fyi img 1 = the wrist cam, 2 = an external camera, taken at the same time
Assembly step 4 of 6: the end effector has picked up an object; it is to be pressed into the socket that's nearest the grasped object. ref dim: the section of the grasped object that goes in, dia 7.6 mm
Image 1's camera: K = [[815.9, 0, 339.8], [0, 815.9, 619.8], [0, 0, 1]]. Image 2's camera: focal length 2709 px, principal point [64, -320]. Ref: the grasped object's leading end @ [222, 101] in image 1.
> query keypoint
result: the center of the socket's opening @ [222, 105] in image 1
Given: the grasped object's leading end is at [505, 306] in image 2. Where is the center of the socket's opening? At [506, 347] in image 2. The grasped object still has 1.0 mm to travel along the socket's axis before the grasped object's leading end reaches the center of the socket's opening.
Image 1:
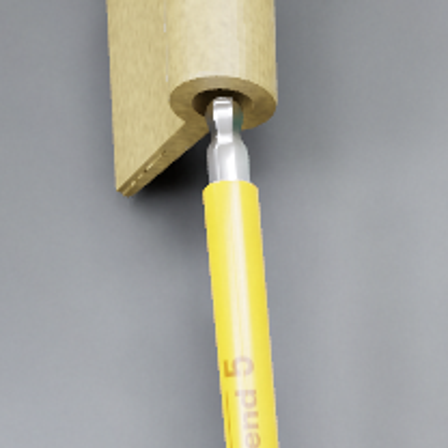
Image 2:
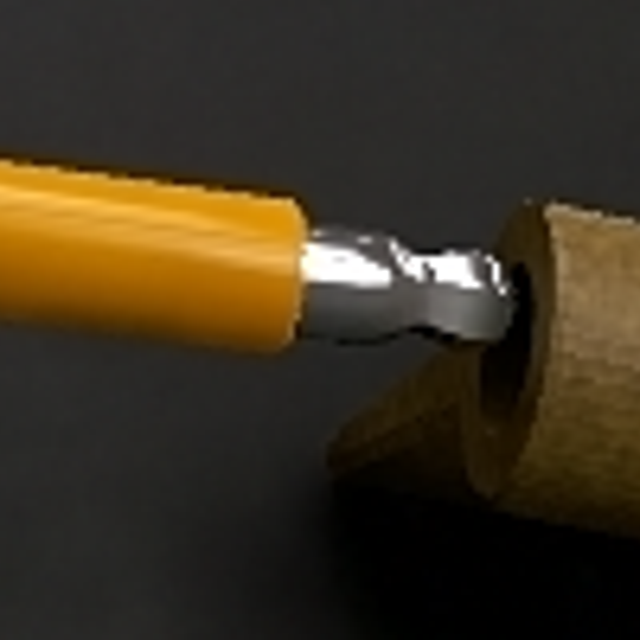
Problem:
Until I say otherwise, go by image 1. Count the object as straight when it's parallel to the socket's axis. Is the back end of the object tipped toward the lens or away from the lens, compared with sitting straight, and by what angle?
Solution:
Away from the lens, 2.8°
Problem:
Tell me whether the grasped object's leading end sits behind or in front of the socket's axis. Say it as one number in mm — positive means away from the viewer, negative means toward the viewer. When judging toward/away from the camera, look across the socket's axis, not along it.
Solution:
-3.0
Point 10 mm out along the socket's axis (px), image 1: [225, 179]
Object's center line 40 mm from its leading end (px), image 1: [249, 400]
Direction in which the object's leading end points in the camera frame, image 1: [-0.07, -0.98, -0.16]
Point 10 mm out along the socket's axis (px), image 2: [318, 308]
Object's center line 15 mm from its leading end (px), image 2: [215, 268]
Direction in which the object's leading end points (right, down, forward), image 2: [0.98, 0.15, 0.09]
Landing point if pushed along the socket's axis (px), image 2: [525, 310]
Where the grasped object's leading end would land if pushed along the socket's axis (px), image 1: [222, 93]
